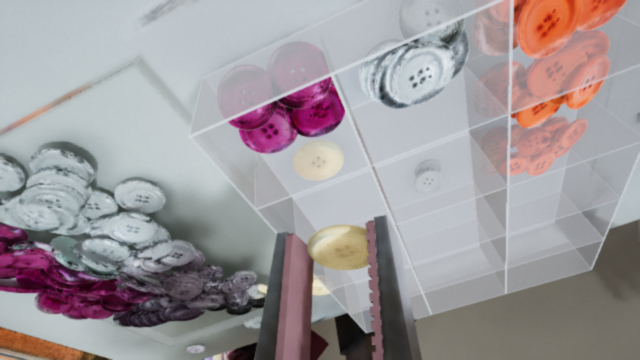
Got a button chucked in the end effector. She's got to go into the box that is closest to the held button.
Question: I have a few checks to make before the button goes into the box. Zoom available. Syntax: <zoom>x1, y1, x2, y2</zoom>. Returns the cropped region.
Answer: <zoom>160, 20, 490, 350</zoom>
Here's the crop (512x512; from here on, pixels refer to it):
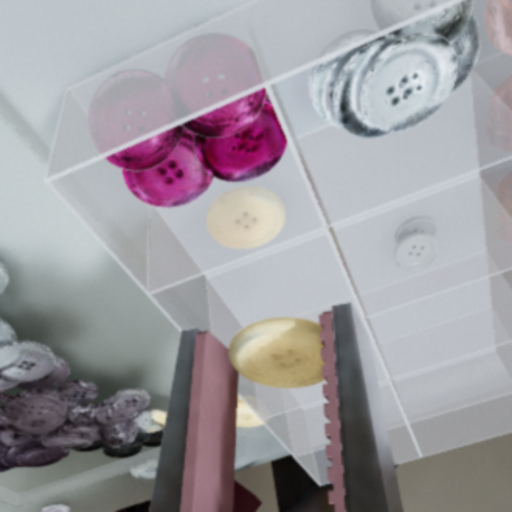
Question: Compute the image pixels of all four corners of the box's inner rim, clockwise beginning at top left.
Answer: (150, 294), (324, 228), (362, 318), (215, 367)
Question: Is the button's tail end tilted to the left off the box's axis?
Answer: yes
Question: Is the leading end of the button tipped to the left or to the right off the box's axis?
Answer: right
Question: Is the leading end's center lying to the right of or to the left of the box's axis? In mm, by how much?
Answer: 4 mm right
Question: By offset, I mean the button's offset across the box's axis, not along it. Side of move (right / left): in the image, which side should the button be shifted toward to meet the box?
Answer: Left
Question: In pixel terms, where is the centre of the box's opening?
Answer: (263, 307)
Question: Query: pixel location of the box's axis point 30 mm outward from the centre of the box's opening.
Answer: (279, 390)
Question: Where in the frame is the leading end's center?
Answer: (286, 349)
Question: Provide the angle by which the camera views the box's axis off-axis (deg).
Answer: 52
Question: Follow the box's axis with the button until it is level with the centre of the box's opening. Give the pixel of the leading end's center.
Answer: (269, 272)
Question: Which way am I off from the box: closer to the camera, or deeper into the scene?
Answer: Closer to the camera.
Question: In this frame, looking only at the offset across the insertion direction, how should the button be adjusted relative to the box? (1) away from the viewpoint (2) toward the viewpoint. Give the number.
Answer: 1
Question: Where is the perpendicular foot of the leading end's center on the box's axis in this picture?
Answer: (277, 383)
